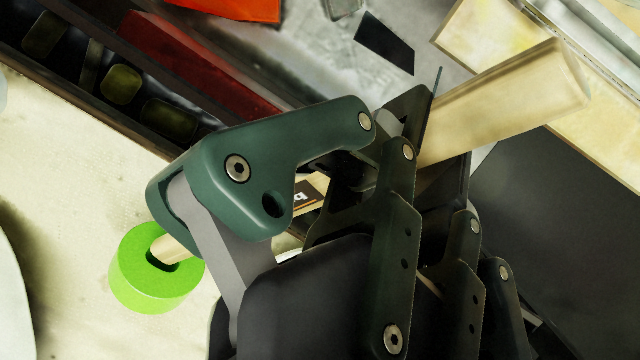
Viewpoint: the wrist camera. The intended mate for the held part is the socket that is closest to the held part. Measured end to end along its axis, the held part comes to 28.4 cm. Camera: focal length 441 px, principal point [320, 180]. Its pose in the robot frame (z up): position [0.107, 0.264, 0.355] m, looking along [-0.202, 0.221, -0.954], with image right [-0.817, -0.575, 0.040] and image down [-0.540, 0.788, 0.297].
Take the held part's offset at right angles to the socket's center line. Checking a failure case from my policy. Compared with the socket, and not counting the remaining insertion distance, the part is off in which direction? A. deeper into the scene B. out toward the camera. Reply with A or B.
A

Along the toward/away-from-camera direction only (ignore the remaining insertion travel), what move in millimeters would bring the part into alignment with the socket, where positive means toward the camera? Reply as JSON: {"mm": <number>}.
{"mm": 1.7}

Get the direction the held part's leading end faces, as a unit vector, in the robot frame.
[0.25, 0.77, -0.58]

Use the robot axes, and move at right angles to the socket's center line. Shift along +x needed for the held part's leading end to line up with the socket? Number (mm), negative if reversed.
-2.0

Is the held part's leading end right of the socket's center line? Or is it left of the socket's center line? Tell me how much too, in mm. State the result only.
2.0 mm left

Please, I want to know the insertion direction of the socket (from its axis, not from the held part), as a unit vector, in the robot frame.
[0.00, 0.89, -0.45]

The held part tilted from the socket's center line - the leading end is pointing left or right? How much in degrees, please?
15° left

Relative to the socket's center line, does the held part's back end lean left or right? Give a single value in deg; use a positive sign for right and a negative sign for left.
+15

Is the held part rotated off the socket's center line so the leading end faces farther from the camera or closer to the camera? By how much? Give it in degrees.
10° farther

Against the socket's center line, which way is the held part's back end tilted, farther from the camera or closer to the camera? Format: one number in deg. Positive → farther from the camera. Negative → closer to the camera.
-10

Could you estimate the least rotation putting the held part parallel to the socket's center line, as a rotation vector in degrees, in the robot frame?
[10, 7, 13]

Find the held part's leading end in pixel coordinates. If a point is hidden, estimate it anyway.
[164, 251]

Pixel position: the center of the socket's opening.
[163, 257]

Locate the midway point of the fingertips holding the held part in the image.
[427, 123]

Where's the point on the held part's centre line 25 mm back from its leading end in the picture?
[180, 244]

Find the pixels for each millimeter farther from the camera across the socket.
1.2

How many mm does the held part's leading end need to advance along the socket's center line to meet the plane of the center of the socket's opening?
5.5 mm

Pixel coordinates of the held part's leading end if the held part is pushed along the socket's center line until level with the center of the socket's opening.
[162, 254]
